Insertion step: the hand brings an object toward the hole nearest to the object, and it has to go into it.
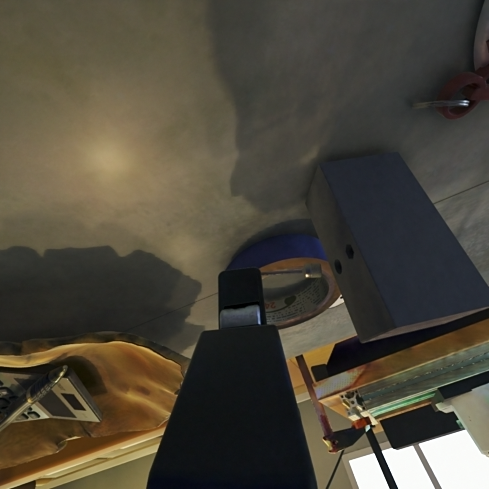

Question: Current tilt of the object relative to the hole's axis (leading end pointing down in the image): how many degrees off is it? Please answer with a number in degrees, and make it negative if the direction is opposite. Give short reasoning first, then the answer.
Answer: Leading end at (320, 270)
30 mm back along its center line: (262, 273)
If it were straight, that would be at (264, 281)
The difference has a component of 7.7 px up in the image
At about 1.97 px/mm, that's 7.7 / 1.97 = 3.9 mm
Its back end leans asin(3.9 / 30) = 7° that way, so its leading end points down in the image
So: 7

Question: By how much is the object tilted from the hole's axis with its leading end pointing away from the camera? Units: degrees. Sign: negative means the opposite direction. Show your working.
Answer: If it were straight, the object would be seen about 69° from end-on
It's seen about 80° from end-on
Its back end leans 80 - 69 = 11° farther from the camera, so its leading end points closer to the camera
So: -11

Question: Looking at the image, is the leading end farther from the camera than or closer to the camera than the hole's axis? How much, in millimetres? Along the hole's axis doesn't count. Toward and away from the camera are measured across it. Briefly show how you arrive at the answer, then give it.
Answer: Leading end at (320, 270), hole at (338, 266)
Gap along the axis ≈ 12.1 mm
Pushed straight in, it lands at (342, 265)
Its miss has a component of 4.5 px closer to the camera
Scale that way ≈ 0.84 px/mm
Offset = 4.5 / 0.84 = 5.4 mm
So: 5.4 mm closer

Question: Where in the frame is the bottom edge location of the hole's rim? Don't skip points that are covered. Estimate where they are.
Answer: (340, 274)

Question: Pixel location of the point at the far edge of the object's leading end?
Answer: (319, 270)

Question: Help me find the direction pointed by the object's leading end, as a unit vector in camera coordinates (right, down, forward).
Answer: [0.99, -0.08, -0.09]

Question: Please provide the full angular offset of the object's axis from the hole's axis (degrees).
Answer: 14
